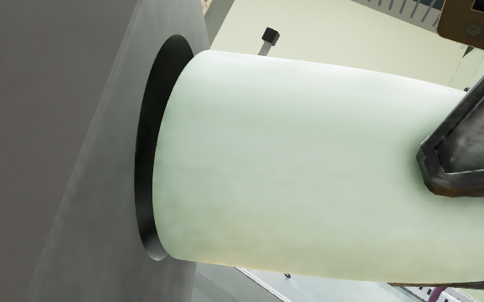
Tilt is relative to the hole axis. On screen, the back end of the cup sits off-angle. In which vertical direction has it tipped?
Down
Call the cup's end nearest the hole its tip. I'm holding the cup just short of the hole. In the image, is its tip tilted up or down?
Up
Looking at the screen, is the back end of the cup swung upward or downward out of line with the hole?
downward
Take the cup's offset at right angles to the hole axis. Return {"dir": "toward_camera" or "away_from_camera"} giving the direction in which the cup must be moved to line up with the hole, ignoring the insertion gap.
{"dir": "toward_camera"}
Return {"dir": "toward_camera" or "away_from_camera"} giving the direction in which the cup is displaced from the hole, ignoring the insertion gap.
{"dir": "away_from_camera"}
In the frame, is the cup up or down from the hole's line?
It's down from the line in the frame.
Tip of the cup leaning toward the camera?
No
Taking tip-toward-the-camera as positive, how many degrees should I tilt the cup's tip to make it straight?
10.0 degrees
